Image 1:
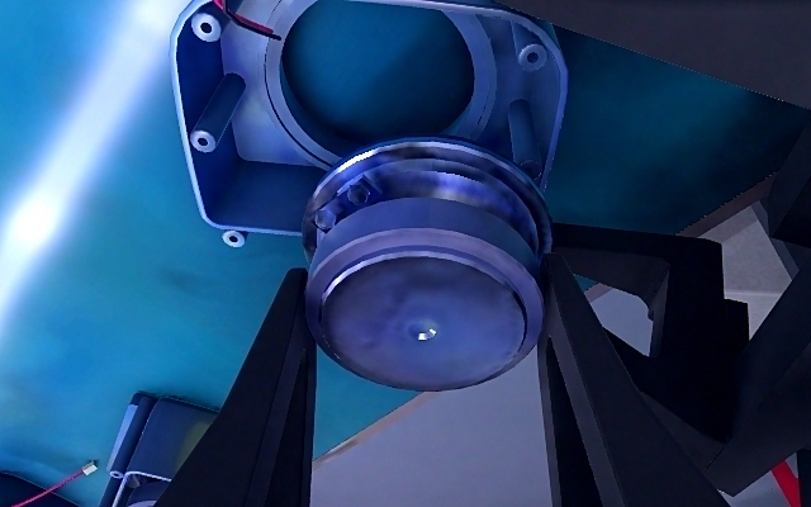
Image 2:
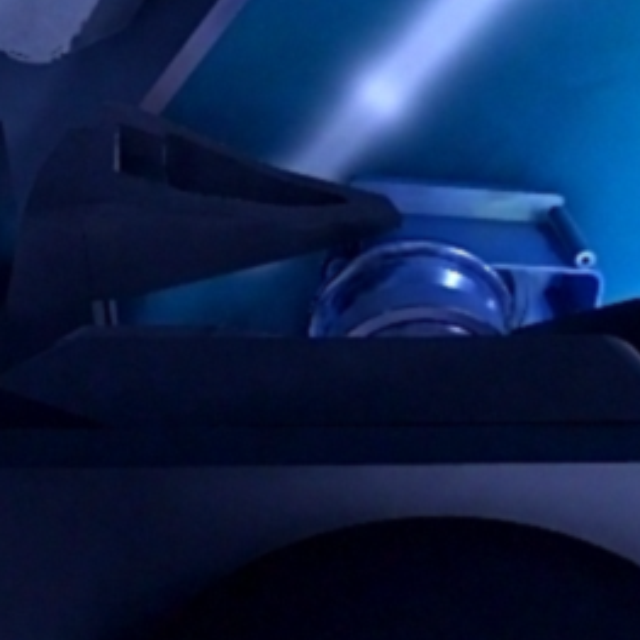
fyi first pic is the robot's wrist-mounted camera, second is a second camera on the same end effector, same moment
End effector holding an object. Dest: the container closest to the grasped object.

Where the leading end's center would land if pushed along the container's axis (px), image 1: (428, 204)
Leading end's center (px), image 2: (412, 325)
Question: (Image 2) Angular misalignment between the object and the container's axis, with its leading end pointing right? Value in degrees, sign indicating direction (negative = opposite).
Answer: 0
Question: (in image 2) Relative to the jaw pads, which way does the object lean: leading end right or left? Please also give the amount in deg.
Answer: Hard to tell from this view: probably between 14° left and 20° right. A closer look or another angle would help.
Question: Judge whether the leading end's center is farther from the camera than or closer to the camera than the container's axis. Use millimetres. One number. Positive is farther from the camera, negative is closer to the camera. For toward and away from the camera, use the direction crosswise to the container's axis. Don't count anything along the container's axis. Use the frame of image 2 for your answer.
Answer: -19.5
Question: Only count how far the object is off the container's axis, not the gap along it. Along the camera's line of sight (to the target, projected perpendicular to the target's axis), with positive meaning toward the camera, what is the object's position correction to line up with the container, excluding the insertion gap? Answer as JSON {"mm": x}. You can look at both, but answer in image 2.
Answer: {"mm": -19.5}
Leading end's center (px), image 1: (427, 237)
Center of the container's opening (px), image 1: (366, 136)
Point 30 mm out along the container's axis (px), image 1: (349, 229)
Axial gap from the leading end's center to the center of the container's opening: 11.7 mm
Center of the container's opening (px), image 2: (454, 350)
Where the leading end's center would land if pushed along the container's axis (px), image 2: (409, 300)
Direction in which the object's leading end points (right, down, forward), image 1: [0.06, -0.68, 0.73]
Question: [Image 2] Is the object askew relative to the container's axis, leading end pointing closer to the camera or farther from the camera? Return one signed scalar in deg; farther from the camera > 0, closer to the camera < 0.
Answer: 0
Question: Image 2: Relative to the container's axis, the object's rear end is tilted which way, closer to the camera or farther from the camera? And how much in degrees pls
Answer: 0°
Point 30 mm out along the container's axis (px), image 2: (468, 427)
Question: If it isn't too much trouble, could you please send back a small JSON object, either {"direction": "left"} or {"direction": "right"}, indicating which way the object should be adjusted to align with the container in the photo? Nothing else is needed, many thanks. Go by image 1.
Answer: {"direction": "left"}
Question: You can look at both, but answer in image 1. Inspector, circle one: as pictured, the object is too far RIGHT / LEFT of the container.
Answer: Right
